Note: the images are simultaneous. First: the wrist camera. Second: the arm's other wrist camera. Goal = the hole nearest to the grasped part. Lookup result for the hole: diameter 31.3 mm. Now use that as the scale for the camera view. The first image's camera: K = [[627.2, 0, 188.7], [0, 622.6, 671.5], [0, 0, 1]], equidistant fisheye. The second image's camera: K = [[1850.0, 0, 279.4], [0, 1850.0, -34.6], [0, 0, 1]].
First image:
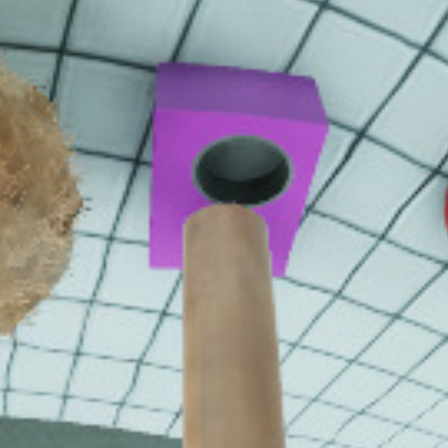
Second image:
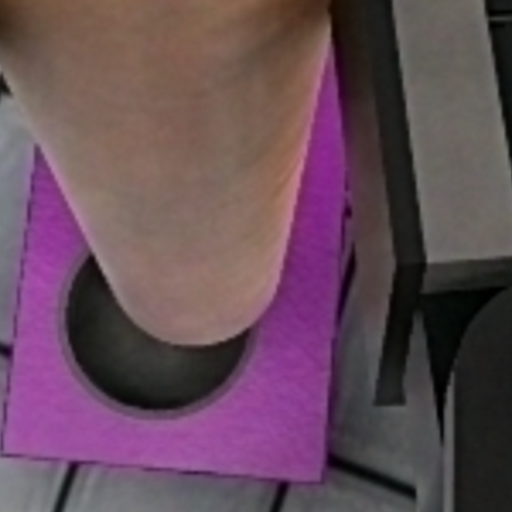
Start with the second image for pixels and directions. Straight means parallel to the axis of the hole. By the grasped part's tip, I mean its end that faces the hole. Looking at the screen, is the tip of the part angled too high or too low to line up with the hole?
Too low
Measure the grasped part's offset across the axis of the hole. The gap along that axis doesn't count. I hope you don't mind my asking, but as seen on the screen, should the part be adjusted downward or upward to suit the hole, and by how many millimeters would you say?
Downward, 7.9 mm
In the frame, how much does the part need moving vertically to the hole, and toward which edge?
7.9 mm, toward the bottom edge
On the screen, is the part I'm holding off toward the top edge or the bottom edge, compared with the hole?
top
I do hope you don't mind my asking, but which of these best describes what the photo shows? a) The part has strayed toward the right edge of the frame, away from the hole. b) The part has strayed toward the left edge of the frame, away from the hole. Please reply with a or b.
a
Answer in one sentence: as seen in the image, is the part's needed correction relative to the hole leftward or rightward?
Its needed correction is leftward.
